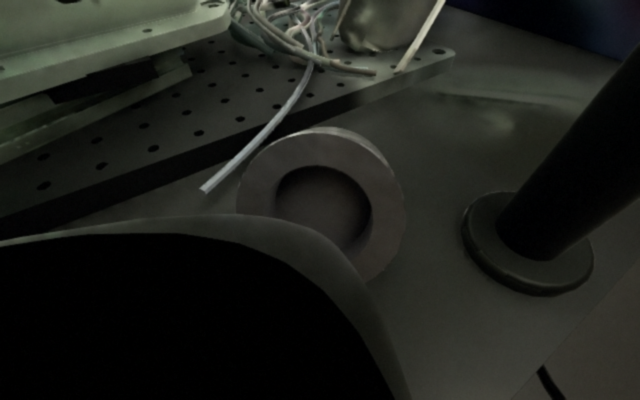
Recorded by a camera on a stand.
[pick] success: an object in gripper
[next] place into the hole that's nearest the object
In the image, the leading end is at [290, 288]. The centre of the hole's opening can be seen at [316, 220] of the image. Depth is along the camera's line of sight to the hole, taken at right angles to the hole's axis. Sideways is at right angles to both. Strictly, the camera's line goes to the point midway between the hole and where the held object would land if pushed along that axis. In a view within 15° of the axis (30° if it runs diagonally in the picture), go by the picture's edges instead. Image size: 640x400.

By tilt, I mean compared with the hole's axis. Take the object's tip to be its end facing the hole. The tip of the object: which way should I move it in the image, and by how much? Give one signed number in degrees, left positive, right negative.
6.3°

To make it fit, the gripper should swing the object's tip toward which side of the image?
Left

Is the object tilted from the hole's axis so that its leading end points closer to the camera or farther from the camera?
Farther

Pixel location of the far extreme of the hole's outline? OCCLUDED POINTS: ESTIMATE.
[299, 264]

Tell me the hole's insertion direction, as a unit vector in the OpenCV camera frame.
[0.13, -0.30, 0.95]

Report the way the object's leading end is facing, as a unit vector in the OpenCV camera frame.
[0.18, -0.12, 0.98]

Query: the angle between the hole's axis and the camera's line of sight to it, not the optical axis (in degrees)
23.2

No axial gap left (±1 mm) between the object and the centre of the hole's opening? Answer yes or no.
No

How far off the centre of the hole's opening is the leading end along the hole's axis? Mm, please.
34.6 mm

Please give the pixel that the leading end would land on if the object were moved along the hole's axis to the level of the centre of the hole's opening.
[317, 220]

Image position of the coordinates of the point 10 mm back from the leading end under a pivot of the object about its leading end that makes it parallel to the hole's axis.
[274, 327]
